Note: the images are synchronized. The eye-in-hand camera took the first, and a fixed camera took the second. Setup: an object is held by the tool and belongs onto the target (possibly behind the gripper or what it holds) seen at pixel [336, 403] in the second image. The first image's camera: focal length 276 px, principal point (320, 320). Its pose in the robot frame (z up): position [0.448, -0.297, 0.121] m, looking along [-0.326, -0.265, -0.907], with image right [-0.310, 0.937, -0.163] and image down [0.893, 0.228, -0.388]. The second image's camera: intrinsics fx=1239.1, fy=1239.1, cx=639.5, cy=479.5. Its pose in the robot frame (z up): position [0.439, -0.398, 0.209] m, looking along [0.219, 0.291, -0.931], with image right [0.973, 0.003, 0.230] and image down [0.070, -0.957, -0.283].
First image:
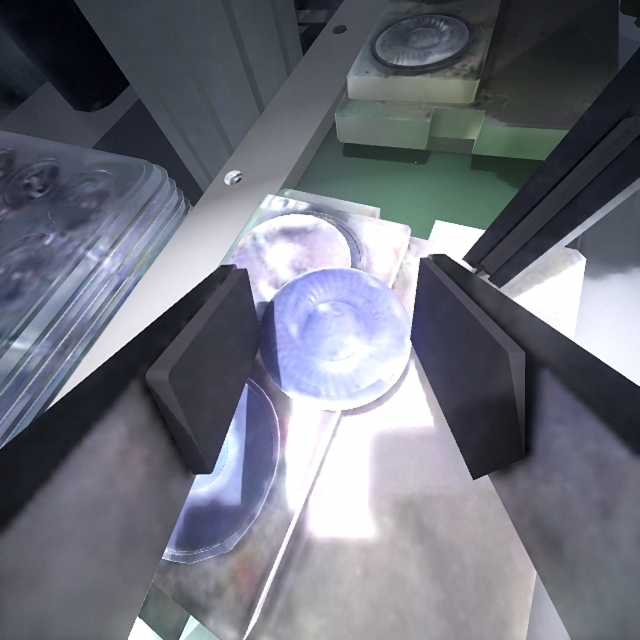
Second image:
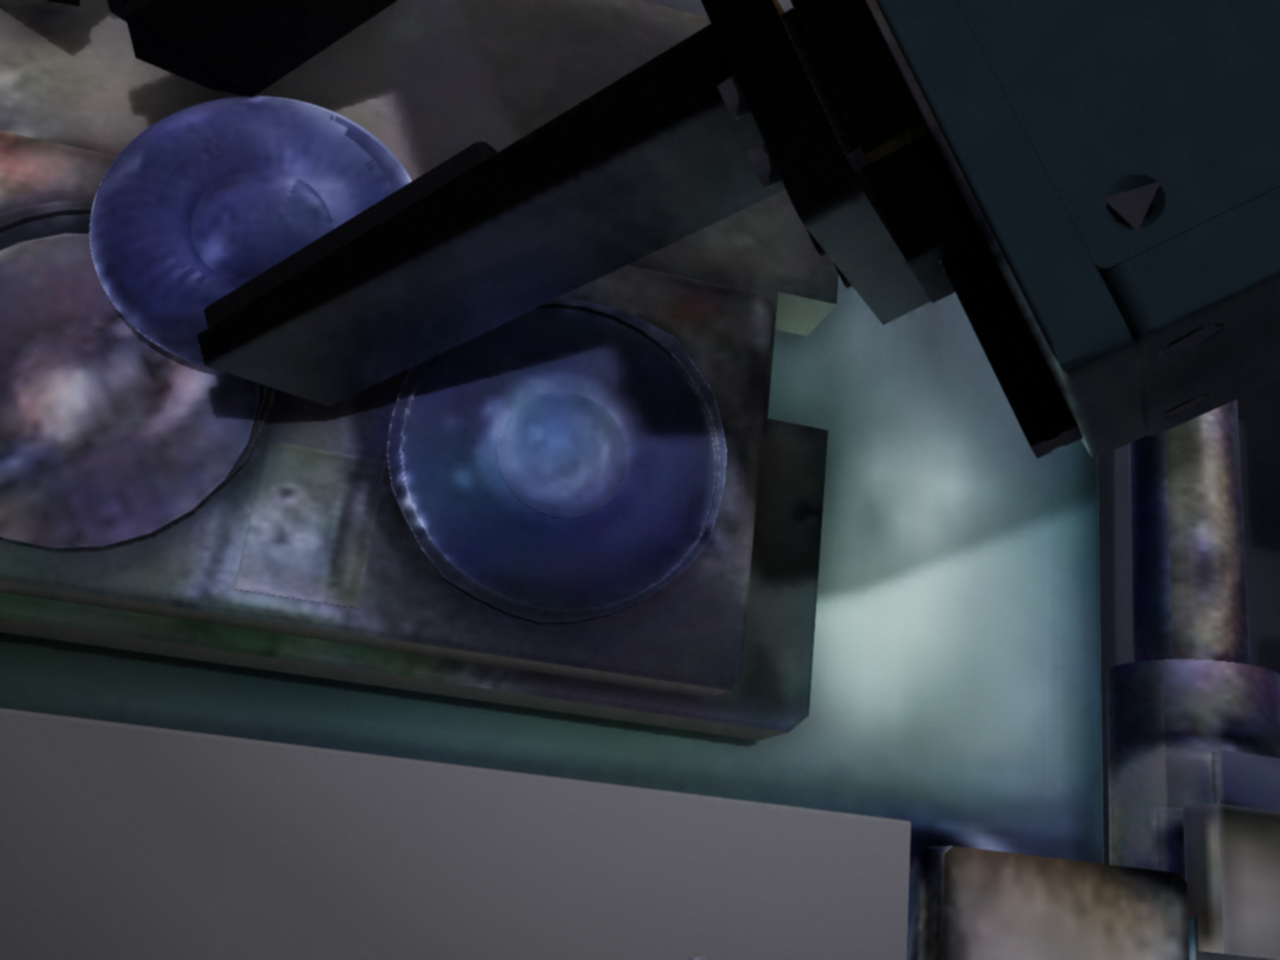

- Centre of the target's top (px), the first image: (254, 351)
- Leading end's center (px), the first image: (333, 330)
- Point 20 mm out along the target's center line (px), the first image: (224, 328)
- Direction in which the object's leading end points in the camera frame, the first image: [0.07, 0.40, 0.91]
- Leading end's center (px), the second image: (262, 229)
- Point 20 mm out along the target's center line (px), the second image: (337, 349)
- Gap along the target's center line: 4.1 mm
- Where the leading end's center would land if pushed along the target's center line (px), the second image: (264, 243)
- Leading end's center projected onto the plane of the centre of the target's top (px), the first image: (335, 335)
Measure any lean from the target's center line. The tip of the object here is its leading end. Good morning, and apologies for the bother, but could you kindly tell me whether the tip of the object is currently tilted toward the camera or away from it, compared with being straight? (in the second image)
Toward
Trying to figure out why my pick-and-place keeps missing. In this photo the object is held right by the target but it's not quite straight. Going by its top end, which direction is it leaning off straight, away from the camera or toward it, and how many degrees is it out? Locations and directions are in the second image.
Away from the camera, 5°
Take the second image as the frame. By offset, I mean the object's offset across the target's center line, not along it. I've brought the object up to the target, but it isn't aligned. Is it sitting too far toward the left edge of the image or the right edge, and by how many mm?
The left edge, 8.5 mm
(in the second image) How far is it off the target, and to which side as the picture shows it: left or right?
8.5 mm to the left
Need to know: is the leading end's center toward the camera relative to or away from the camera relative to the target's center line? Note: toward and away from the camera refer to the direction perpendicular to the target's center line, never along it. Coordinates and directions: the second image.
Away
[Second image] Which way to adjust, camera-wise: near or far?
Near.
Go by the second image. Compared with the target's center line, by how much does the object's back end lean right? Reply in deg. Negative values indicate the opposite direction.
-1
